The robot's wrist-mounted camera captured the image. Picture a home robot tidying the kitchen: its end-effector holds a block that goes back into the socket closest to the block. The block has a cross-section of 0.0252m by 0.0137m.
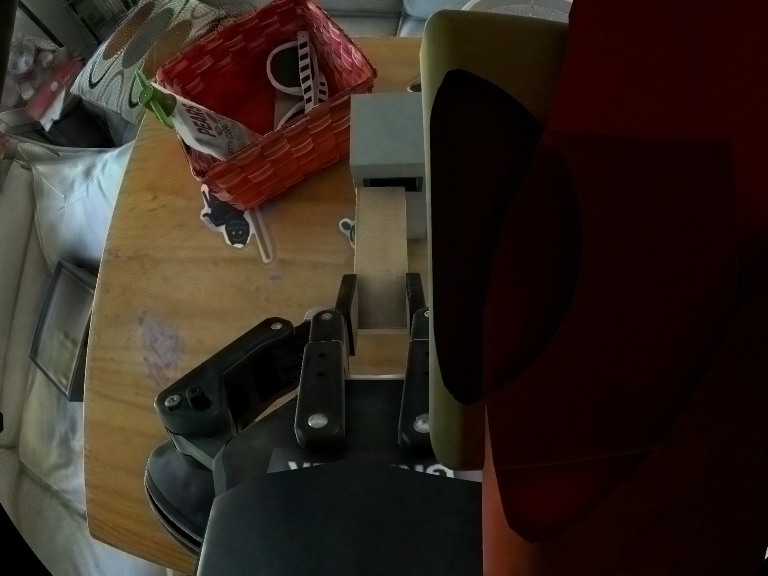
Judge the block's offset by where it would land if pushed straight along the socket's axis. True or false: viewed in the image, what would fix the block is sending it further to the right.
True
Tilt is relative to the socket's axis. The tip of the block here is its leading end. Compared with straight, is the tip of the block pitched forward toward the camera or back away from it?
The tip is pitched back away from the camera.
